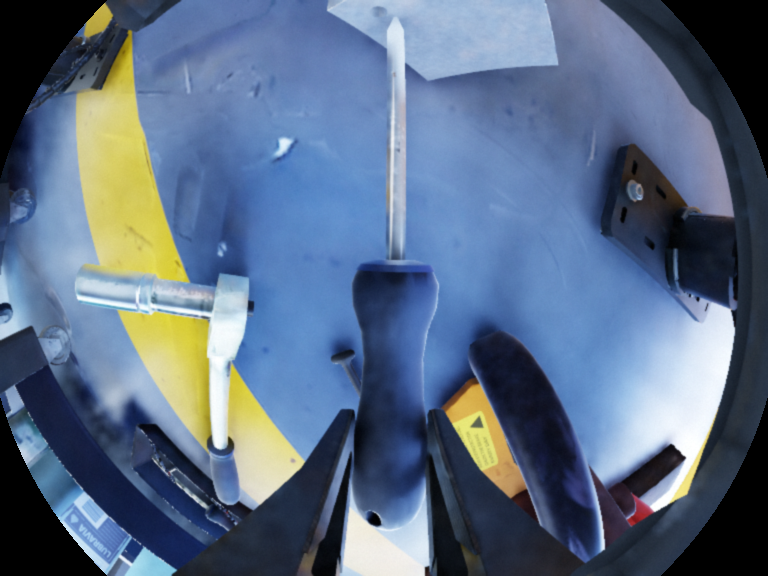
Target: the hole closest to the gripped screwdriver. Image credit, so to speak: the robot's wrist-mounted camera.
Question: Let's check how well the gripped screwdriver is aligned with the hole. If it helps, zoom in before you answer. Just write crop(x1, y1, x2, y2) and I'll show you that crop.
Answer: crop(350, 0, 450, 100)
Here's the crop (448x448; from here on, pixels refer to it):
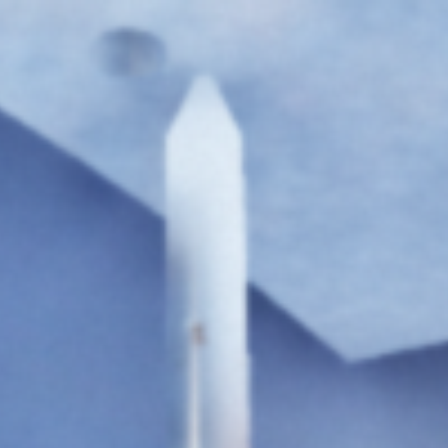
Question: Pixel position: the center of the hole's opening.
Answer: [127, 53]
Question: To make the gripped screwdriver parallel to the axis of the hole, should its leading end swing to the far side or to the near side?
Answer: near side
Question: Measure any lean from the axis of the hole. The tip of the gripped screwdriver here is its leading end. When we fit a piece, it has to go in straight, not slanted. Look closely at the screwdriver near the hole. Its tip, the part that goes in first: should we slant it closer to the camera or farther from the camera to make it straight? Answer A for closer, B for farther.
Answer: A
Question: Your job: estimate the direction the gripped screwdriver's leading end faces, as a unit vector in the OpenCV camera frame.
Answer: [0.01, -0.99, -0.13]
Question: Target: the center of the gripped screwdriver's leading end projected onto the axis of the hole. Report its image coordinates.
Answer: [127, 56]
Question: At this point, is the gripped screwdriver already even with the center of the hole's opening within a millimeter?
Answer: yes
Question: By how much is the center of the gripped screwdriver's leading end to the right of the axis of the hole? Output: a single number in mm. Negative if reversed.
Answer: 6.3
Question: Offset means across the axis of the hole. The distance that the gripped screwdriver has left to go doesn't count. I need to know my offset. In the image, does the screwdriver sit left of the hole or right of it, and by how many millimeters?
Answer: Right of it, 6.3 mm
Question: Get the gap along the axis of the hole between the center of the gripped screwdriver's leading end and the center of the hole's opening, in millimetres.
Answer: 0.4 mm
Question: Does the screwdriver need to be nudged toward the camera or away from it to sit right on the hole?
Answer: Toward it
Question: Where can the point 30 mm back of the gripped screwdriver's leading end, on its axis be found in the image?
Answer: [205, 323]
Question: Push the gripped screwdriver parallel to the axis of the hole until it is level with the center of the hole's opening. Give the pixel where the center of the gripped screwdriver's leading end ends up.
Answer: [203, 77]
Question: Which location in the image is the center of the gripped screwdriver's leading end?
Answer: [203, 80]
